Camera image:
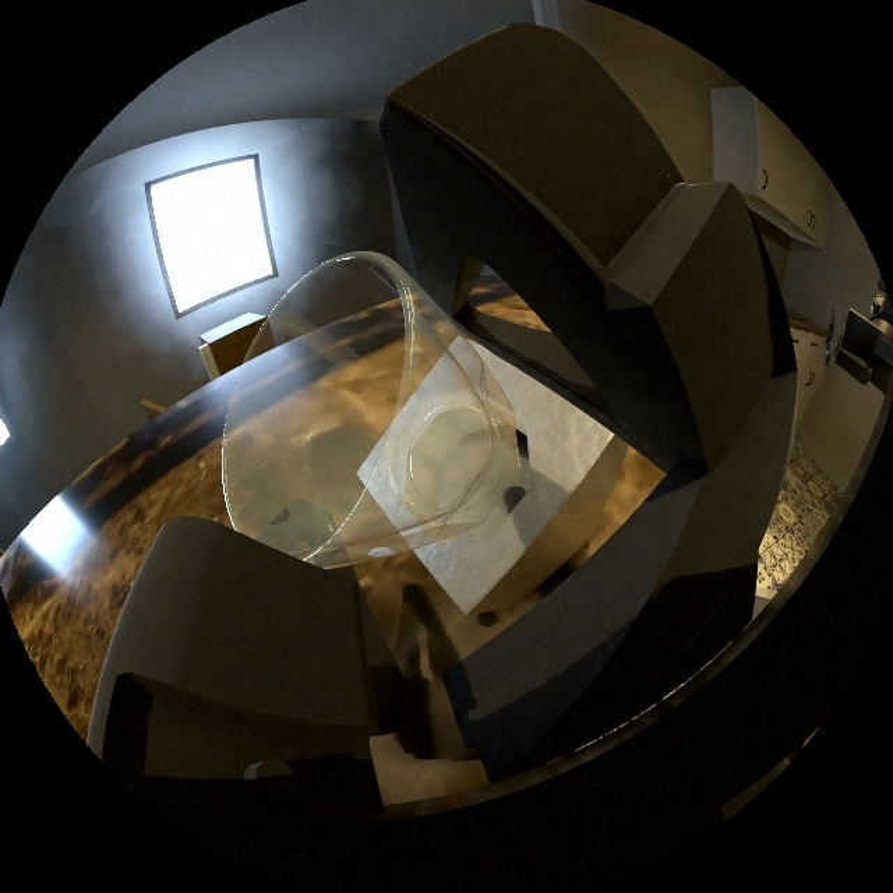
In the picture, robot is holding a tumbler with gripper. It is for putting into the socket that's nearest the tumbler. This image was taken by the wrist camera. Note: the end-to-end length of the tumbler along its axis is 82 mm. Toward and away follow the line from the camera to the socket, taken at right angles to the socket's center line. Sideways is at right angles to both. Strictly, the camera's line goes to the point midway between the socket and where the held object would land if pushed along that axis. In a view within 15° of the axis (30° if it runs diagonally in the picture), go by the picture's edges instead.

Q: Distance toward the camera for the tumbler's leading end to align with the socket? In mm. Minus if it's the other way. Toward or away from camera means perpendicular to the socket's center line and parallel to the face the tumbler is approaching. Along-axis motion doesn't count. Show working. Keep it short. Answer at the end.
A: Leading end at [454, 455], socket at [460, 468]
Gap along the axis ≈ 16.4 mm
Pushed straight in, it lands at [472, 466]
Its miss has a component of 9.1 px toward the camera
Scale that way ≈ 1.76 px/mm
Offset = 9.1 / 1.76 = 5.2 mm
So: -5.2

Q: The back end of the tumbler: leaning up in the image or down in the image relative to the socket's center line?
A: down

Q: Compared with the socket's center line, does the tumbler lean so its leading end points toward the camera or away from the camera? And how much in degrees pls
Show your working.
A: If it were straight, the tumbler would be seen about 38° from end-on
It's seen about 31° from end-on
Its back end leans 38 - 31 = 7° toward the camera, so its leading end points away from the camera
So: away, 7°

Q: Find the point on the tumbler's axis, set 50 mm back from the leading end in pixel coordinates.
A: [371, 426]

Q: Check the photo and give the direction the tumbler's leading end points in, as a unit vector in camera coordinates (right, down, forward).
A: [0.51, 0.19, 0.84]

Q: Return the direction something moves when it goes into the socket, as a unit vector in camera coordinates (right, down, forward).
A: [0.54, 0.34, 0.77]

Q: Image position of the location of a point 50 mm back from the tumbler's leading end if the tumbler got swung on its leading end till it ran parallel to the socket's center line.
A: [369, 404]

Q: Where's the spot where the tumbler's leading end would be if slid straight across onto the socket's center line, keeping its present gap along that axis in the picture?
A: [441, 458]
